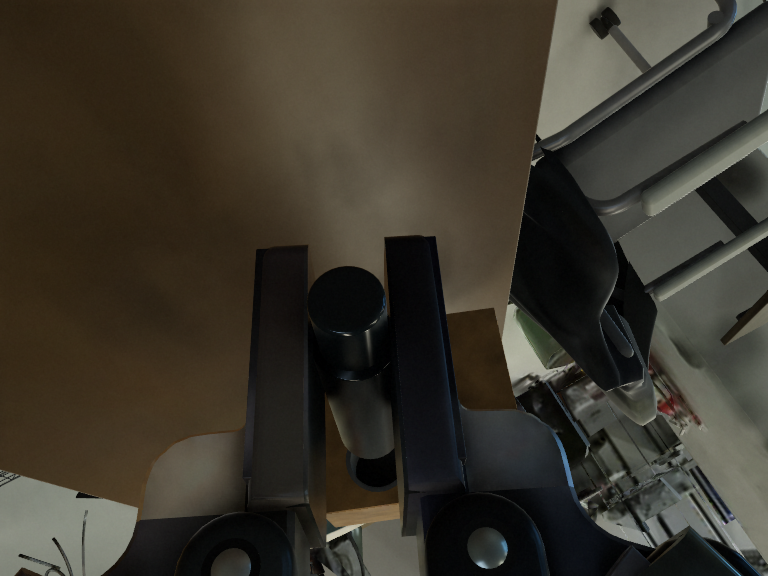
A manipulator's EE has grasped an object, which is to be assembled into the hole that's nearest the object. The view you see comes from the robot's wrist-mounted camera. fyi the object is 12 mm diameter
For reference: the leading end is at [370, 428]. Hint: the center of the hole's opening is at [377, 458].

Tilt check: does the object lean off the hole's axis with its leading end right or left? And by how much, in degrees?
Left, 1°
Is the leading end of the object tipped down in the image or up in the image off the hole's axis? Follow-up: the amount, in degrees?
Down, 1°
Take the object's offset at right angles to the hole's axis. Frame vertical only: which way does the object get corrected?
Toward the top
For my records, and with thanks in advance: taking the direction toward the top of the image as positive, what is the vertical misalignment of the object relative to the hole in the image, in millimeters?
-1.9 mm
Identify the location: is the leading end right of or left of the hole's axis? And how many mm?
Right, 1.1 mm
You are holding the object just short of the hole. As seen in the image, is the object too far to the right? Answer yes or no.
Yes
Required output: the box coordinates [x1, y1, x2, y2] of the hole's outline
[350, 431, 405, 487]
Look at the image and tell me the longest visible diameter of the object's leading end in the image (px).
62 px
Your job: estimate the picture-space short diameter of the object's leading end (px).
60 px
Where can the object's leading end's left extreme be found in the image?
[340, 428]
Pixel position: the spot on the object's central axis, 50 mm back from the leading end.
[349, 314]
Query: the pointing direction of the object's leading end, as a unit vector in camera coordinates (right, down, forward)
[0.04, 0.48, 0.88]
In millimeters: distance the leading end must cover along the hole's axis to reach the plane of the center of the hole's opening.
Hard to tell when looking along the axis: probably 29 to 46 mm. A look from the side would help.
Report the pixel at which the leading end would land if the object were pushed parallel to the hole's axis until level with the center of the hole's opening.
[382, 466]
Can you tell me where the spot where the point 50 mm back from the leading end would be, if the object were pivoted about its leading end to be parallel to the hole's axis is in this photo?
[339, 324]
